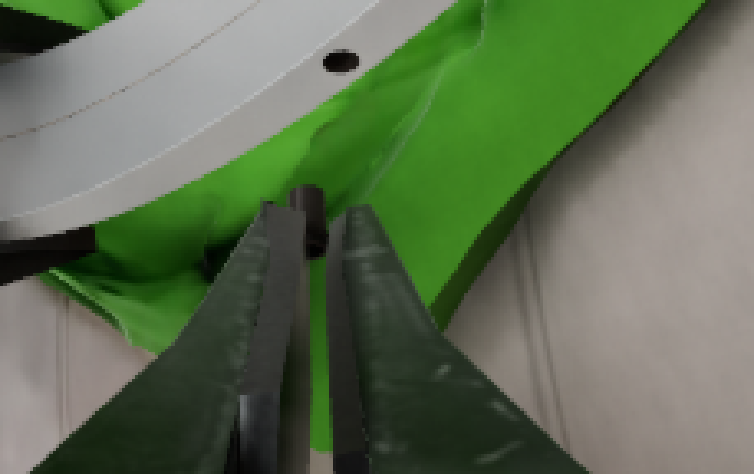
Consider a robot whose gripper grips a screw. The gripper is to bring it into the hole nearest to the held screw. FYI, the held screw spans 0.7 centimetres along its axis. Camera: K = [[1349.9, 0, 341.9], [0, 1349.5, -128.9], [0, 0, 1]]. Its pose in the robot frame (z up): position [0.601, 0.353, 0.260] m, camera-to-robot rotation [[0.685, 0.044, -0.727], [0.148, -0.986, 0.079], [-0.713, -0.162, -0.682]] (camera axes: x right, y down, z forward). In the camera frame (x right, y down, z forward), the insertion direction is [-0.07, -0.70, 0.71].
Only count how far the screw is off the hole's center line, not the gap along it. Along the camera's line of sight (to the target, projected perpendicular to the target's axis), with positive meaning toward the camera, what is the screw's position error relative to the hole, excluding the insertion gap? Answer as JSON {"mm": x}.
{"mm": -5.9}
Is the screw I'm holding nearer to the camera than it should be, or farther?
It's farther than it should be.
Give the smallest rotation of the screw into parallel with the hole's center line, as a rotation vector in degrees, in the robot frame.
[0, 0, 0]
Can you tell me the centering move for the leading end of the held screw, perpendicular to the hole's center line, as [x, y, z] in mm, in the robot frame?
[6.1, 5.0, -0.1]
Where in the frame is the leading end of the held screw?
[306, 195]
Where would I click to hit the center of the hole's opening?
[341, 62]
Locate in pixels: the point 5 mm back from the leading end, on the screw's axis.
[308, 234]
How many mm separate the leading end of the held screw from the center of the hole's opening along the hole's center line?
13.8 mm
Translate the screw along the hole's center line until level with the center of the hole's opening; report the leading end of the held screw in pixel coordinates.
[299, 95]
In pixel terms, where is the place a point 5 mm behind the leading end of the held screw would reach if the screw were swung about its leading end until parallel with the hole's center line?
[308, 234]
